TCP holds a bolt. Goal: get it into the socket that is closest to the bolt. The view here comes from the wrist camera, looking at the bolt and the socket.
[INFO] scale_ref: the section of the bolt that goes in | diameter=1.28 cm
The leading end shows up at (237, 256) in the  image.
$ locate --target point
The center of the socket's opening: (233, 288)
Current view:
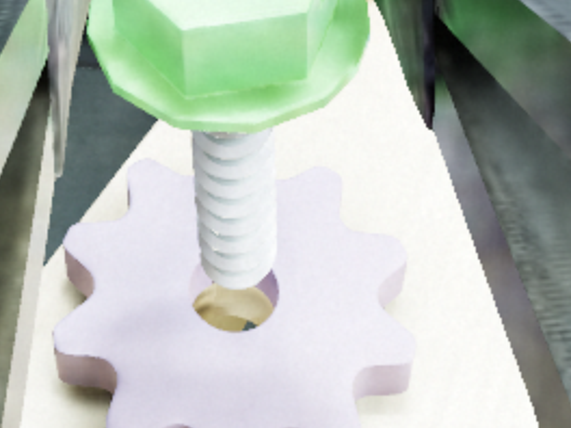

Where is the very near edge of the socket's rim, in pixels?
(232, 331)
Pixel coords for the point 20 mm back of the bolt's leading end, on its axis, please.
(234, 167)
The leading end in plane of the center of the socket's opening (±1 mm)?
No
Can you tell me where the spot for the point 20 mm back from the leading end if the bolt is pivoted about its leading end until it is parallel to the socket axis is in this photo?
(240, 168)
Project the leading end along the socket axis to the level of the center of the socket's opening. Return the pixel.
(236, 300)
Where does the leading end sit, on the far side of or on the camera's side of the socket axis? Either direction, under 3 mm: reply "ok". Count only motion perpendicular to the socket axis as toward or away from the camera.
ok
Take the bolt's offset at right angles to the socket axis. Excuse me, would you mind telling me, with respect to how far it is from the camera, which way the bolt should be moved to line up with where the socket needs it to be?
Farther from the camera
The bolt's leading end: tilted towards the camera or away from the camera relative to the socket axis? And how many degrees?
0 degrees
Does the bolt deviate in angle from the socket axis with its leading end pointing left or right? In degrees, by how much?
2 degrees right
